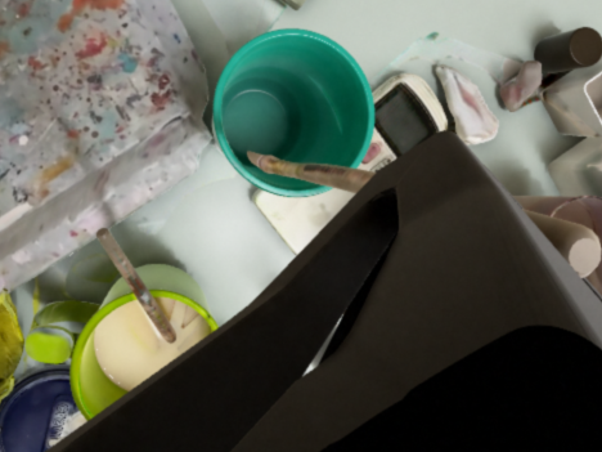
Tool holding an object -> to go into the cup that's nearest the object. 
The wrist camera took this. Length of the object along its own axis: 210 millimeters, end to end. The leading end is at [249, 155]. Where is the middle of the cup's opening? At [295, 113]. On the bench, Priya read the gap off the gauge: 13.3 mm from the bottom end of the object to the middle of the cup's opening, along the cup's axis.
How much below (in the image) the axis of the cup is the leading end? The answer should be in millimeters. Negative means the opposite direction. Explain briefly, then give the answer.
Leading end at [249, 155], cup at [295, 113]
Gap along the axis ≈ 13.3 mm
Pushed straight in, it lands at [245, 155]
Its miss has a component of 41.8 px toward the bottom of the picture
Scale that way ≈ 1.94 px/mm
Offset = 41.8 / 1.94 = 21.5 mm
So: +21.5
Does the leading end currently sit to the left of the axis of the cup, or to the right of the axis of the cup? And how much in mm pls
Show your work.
Leading end at [249, 155], cup at [295, 113]
Gap along the axis ≈ 13.3 mm
Pushed straight in, it lands at [245, 155]
Its miss has a component of 50.1 px to the left
Scale that way ≈ 1.91 px/mm
Offset = 50.1 / 1.91 = 26.2 mm
So: Left, 26.2 mm
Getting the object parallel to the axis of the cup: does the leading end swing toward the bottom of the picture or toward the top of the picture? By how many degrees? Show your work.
Leading end at [249, 155]
50 mm back along its center line: [268, 161]
If it were straight, that would be at [268, 158]
The difference has a component of 2.2 px toward the bottom of the picture
At about 2.55 px/mm, that's 2.2 / 2.55 = 0.9 mm
Its back end leans asin(0.9 / 50) = 1° that way, so its leading end points toward the top of the picture
So: Down, 1°
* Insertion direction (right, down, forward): [-0.15, -0.02, 0.99]
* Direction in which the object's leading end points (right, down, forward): [-0.15, -0.04, 0.99]
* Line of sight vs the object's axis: 9°
